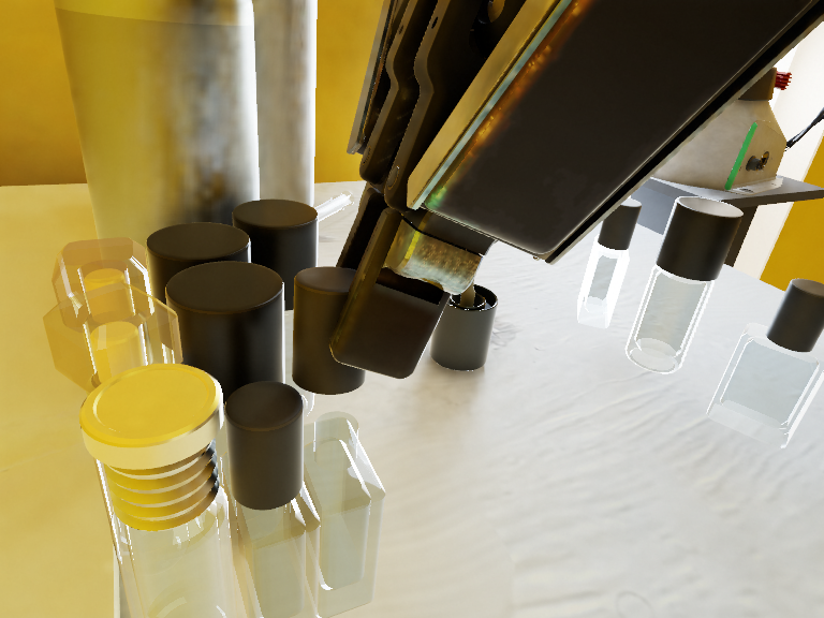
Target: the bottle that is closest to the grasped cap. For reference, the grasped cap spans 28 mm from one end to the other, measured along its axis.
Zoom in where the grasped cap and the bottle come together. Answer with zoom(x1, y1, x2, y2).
zoom(180, 200, 430, 450)
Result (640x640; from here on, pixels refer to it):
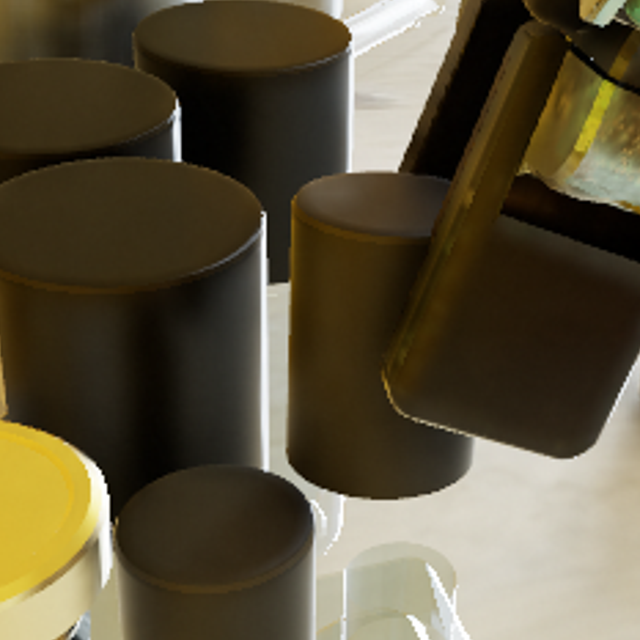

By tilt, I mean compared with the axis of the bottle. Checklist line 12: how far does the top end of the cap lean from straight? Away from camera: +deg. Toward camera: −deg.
7°

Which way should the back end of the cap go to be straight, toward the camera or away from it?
Toward the camera, by 7°.

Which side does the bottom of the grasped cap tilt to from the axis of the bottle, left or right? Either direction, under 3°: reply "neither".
neither

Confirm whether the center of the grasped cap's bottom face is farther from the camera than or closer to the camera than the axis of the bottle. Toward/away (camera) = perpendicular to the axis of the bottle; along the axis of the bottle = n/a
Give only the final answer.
closer
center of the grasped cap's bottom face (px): (380, 450)
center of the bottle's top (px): (400, 578)
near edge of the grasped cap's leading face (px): (378, 500)
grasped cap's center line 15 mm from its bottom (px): (387, 318)
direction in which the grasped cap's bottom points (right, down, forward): [-0.10, 0.92, 0.38]
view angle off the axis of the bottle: 49°
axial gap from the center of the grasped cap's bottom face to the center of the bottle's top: 18 mm
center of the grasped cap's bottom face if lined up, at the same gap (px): (406, 442)
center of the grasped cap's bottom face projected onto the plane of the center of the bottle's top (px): (376, 587)
